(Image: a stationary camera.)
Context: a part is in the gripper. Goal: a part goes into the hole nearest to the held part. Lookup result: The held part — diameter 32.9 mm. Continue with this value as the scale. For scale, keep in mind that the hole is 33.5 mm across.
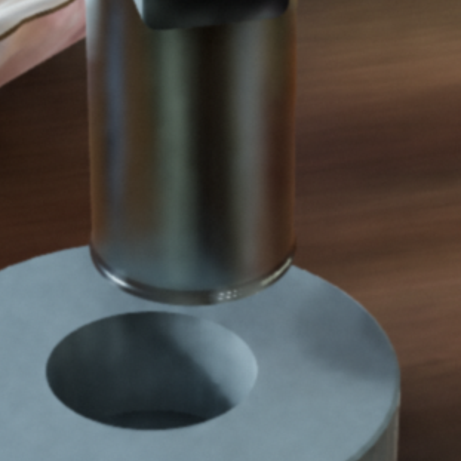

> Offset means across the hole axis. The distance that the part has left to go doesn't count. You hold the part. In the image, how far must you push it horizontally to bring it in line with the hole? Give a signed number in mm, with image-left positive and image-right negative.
+7 mm

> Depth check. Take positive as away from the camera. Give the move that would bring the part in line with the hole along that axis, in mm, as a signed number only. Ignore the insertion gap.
-10

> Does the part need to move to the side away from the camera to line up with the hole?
No

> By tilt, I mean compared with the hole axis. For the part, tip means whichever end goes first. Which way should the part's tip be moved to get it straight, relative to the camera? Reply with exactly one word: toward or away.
toward

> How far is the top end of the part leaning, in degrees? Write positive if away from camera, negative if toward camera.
-2°
